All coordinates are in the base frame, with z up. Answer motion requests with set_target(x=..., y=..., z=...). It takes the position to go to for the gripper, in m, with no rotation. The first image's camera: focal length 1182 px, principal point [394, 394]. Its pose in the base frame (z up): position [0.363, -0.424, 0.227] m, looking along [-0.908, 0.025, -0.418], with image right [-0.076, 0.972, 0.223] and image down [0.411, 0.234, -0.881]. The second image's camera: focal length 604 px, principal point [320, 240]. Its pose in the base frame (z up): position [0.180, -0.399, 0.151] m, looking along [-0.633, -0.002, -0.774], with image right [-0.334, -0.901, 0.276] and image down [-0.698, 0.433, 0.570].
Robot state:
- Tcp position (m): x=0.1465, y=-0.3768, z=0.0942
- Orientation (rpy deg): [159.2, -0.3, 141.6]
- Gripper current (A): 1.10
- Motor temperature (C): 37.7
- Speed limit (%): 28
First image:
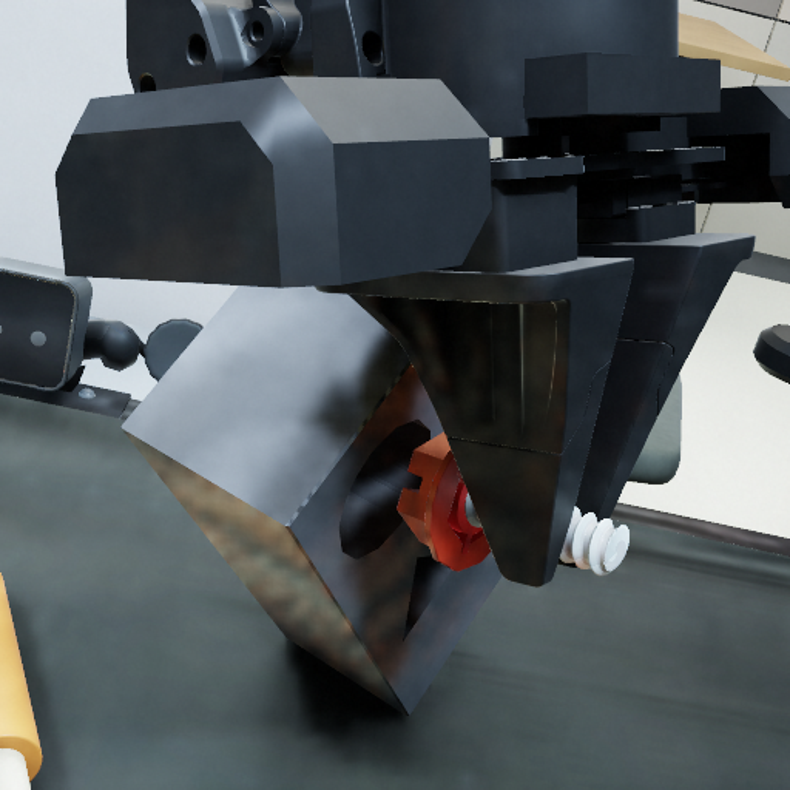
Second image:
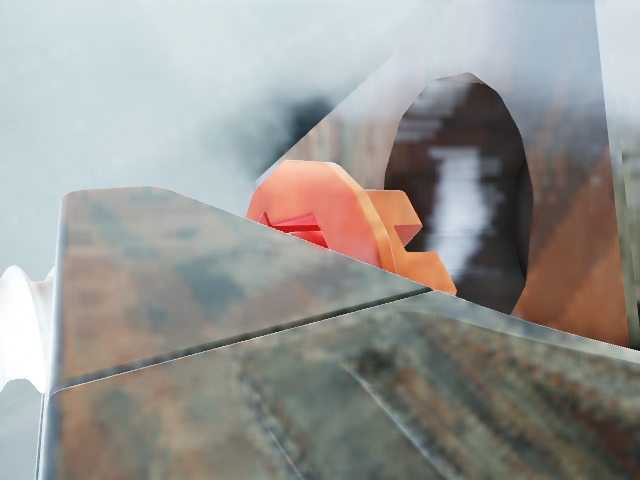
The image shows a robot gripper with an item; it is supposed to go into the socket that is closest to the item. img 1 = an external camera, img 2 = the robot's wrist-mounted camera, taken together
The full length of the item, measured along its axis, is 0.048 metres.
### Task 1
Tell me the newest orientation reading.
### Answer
[159.2, -0.3, 141.6]

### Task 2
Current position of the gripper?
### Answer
x=0.1465, y=-0.3768, z=0.0942

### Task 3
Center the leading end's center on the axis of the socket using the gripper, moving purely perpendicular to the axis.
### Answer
set_target(x=0.1557, y=-0.3821, z=0.0930)
